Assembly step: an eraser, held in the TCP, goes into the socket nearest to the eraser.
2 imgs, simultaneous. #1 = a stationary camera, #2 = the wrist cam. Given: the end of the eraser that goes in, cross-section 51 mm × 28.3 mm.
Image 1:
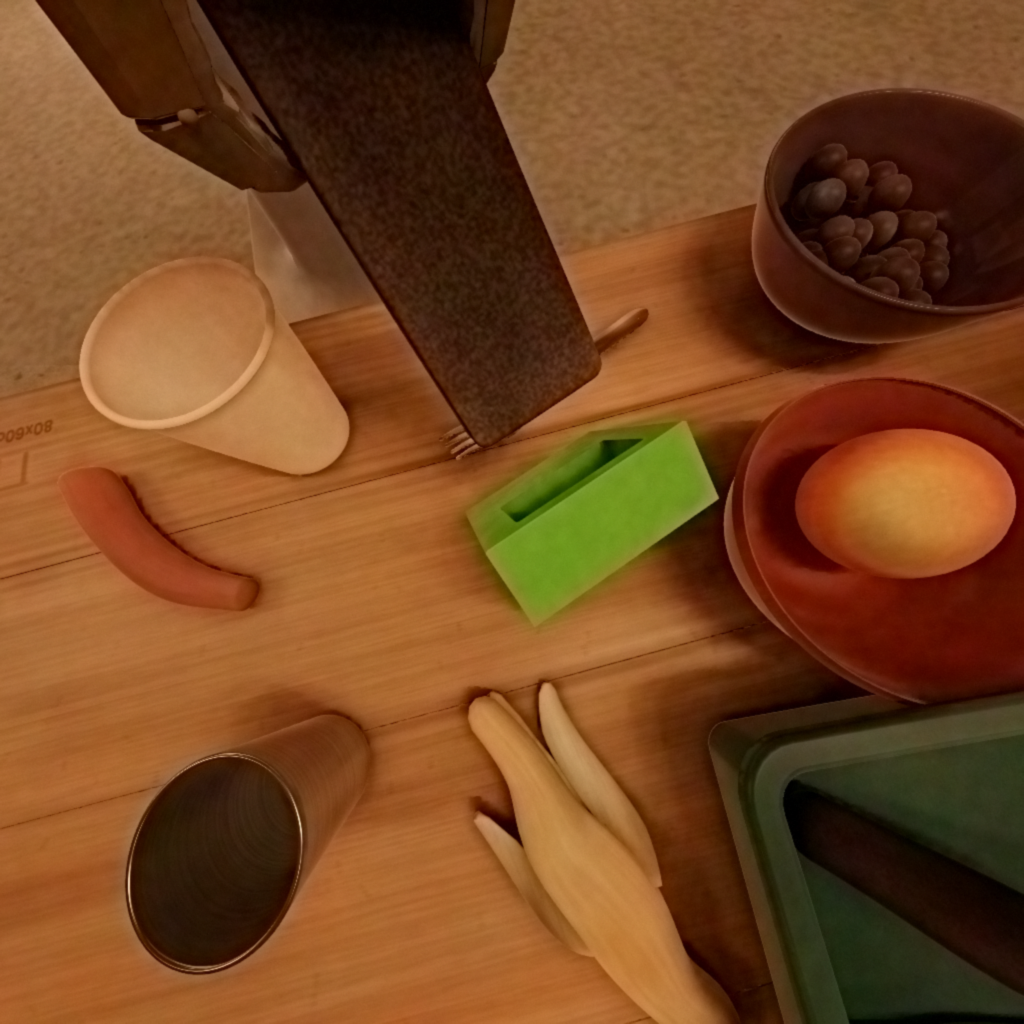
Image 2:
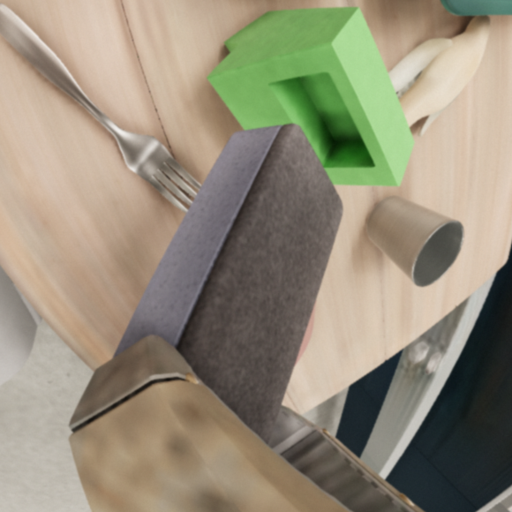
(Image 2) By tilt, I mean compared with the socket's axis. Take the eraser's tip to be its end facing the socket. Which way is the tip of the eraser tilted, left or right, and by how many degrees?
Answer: Left, 5.8 degrees
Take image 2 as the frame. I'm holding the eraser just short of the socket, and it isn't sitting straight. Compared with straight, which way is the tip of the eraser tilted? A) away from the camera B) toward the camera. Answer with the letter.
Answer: A
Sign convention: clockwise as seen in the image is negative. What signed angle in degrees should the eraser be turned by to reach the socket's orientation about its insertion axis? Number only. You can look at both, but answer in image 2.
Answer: 4.2
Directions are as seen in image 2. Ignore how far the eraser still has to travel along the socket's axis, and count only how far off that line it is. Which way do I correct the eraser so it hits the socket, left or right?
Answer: right
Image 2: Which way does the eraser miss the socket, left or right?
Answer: left
